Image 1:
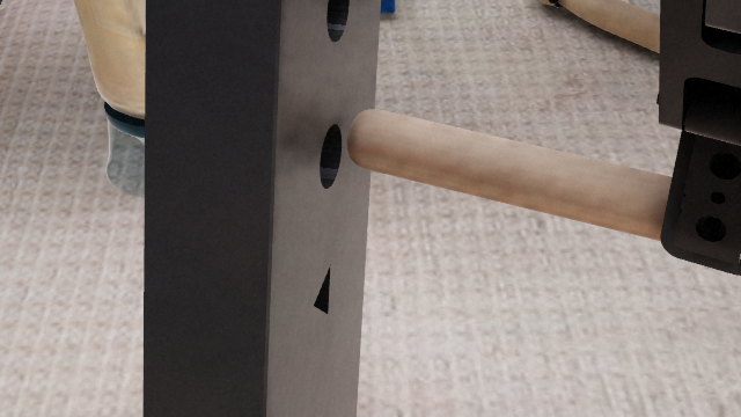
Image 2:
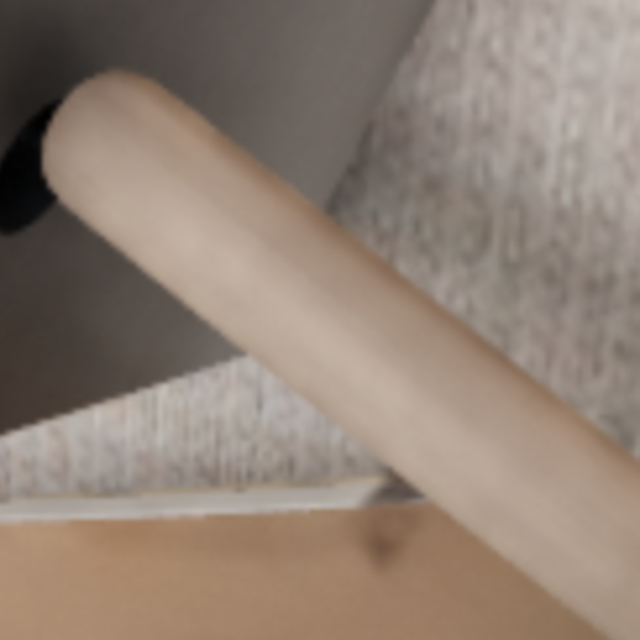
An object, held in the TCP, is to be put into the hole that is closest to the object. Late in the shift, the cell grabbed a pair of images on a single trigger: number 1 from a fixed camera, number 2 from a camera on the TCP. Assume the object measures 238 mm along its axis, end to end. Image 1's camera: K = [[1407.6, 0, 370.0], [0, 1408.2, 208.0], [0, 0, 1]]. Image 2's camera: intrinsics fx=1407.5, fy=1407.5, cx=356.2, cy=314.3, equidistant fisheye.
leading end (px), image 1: (353, 134)
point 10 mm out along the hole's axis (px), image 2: (113, 213)
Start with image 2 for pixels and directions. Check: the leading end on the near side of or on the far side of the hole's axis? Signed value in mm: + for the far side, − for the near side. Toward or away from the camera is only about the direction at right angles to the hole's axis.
-6
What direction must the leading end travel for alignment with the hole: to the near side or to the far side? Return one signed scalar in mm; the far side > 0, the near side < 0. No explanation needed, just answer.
6
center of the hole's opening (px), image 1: (331, 156)
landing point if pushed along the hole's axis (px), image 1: (341, 133)
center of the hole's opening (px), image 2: (39, 166)
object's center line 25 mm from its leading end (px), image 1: (447, 156)
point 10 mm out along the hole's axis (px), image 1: (370, 162)
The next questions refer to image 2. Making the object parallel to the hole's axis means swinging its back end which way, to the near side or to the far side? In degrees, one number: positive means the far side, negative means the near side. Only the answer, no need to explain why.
-5
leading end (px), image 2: (73, 114)
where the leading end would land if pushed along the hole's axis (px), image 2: (50, 99)
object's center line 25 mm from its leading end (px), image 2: (269, 262)
